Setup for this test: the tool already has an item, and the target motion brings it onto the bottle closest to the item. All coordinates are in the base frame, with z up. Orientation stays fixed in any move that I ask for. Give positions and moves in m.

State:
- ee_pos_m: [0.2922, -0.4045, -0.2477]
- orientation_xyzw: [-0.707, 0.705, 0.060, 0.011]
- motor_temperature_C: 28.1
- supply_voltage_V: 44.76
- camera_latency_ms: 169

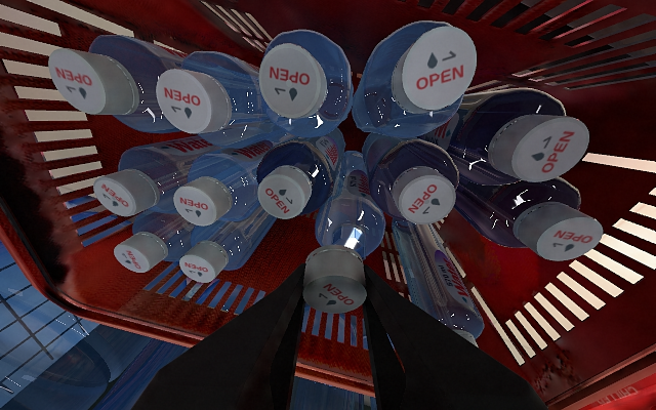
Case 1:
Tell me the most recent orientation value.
[-0.707, 0.705, 0.060, 0.011]
